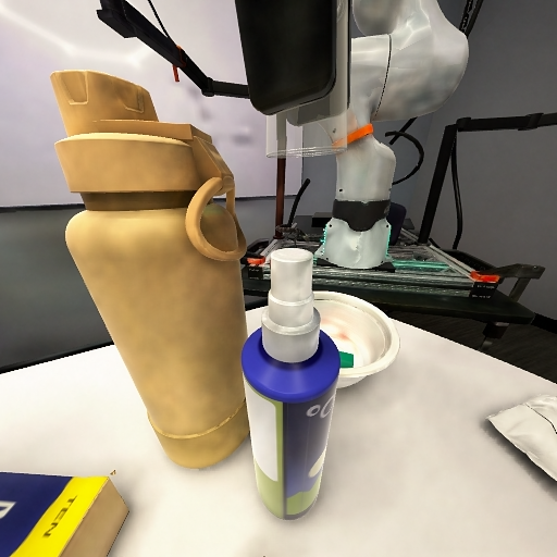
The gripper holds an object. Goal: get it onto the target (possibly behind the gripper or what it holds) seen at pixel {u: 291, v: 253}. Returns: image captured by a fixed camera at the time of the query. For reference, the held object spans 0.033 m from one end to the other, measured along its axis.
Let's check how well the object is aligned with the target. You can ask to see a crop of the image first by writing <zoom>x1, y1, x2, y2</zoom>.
<zoom>180, 110, 390, 320</zoom>
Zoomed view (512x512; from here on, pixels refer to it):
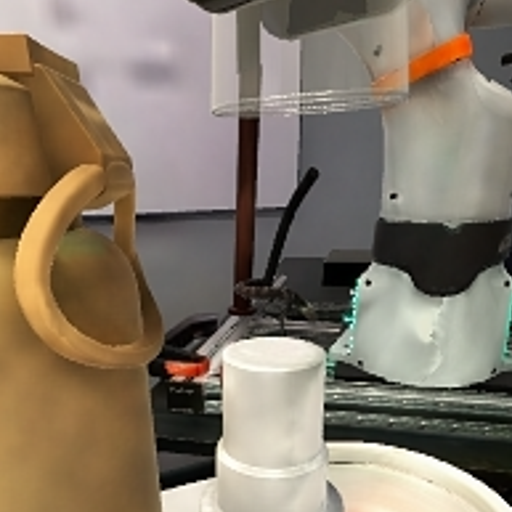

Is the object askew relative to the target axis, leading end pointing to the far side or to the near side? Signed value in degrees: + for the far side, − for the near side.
4

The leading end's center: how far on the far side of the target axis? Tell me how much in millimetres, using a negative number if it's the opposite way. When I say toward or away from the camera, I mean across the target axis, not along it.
2.7

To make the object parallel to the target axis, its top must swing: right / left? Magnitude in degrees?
right, 2°

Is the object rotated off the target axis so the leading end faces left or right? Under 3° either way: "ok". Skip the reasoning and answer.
ok
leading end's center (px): x=307, y=109
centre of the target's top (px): x=273, y=350
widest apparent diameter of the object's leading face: 199 px
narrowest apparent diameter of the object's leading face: 12 px
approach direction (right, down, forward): [0.02, 0.90, 0.43]
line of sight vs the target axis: 72°
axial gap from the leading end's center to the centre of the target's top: 34.8 mm
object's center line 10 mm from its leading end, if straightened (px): x=310, y=21
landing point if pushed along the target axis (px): x=299, y=346
